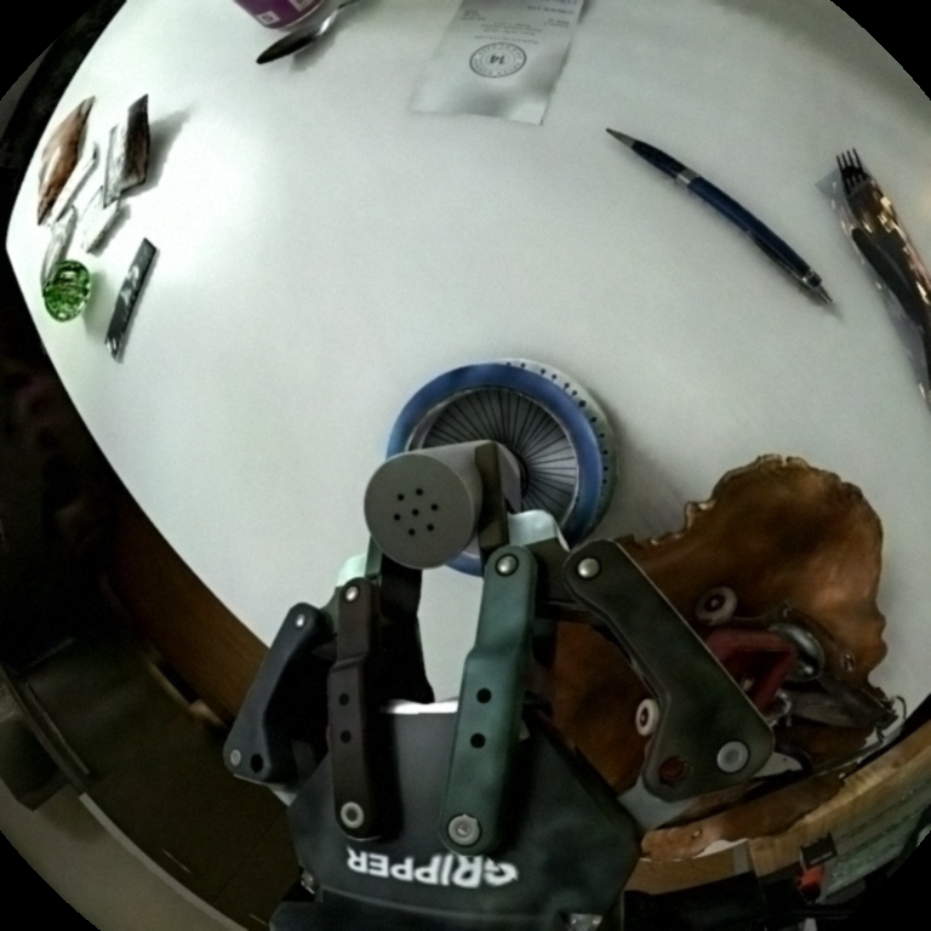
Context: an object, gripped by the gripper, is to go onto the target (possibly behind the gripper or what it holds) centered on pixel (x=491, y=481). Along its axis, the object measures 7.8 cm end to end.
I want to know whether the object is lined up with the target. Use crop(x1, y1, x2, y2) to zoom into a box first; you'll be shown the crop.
crop(380, 420, 580, 620)
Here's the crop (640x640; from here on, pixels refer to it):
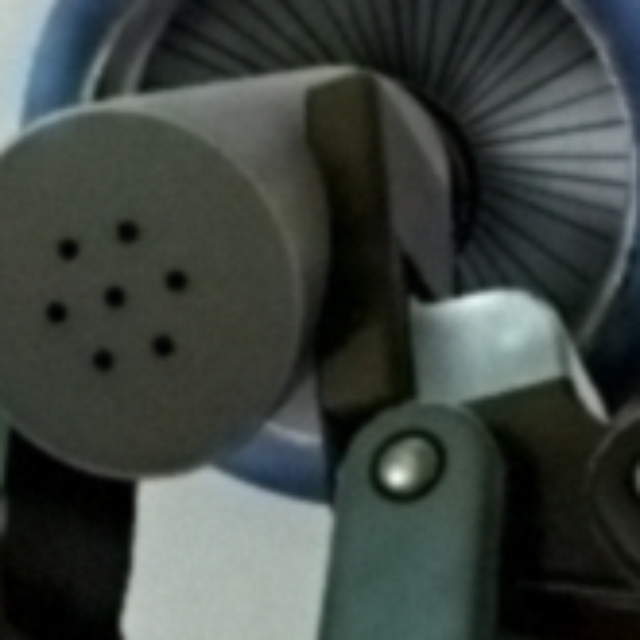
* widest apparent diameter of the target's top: 208 px
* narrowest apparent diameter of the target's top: 196 px
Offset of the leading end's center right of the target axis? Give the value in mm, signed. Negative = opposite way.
-2.1
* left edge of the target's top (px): (258, 194)
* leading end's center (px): (336, 180)
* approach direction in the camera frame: [0.24, -0.20, 0.95]
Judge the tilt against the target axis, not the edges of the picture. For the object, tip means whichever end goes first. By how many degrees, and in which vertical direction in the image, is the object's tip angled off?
6° down
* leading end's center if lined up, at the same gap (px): (351, 212)
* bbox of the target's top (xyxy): [260, 97, 463, 298]
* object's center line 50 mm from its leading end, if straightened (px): (240, 290)
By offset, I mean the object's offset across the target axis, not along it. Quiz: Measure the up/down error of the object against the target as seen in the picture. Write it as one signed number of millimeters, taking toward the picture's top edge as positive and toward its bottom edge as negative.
+4.3 mm
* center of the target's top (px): (360, 199)
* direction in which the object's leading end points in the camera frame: [0.27, -0.10, 0.96]
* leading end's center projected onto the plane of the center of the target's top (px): (345, 169)
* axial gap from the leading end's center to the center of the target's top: 7.1 mm
